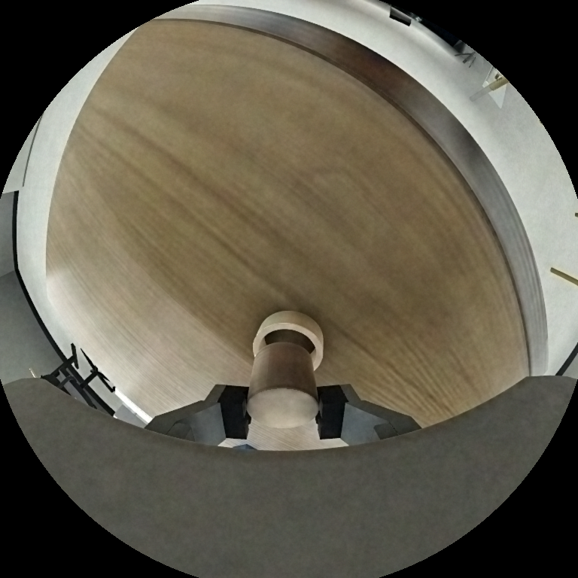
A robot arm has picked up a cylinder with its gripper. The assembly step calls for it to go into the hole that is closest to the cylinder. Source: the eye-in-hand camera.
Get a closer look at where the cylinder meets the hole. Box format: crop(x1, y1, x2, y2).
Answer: crop(210, 260, 350, 400)
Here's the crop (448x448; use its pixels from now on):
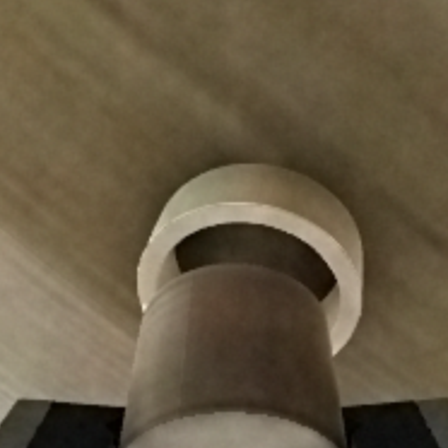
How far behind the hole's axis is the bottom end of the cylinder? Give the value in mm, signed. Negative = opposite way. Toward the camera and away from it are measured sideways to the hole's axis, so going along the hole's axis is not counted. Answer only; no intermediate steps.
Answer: -4.1
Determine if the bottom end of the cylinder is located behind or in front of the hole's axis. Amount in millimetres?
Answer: 4.1 mm in front
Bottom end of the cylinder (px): (234, 334)
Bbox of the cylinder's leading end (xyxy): [141, 260, 328, 396]
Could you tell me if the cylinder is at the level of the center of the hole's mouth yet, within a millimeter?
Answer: No
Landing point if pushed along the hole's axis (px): (246, 282)
